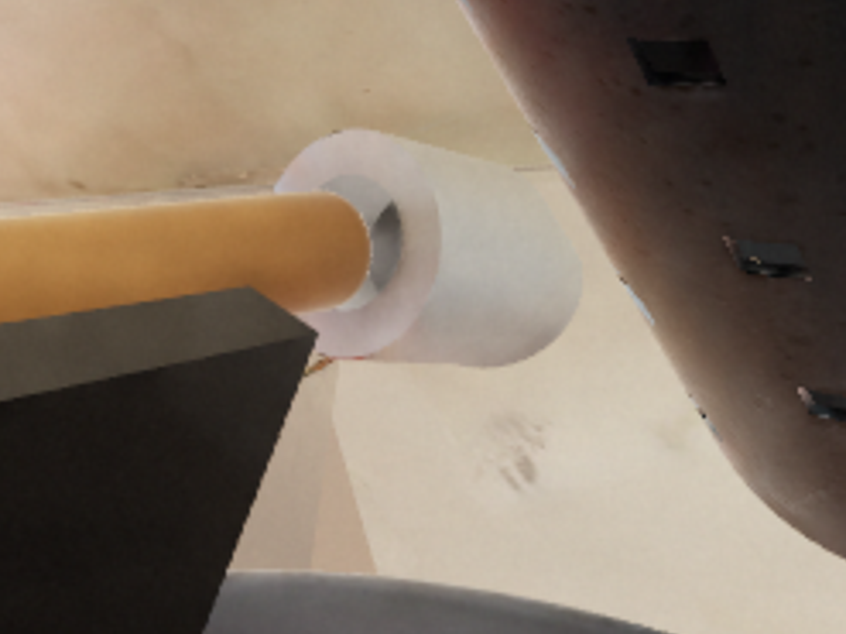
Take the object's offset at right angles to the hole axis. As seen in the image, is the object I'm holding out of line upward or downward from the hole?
downward
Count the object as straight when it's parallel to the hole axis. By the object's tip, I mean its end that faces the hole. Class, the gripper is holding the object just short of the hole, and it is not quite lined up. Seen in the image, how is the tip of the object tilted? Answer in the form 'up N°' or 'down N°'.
up 7°
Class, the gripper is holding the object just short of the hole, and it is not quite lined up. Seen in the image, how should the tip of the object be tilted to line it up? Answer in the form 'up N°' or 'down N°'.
down 7°
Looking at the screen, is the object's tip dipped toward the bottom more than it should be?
No
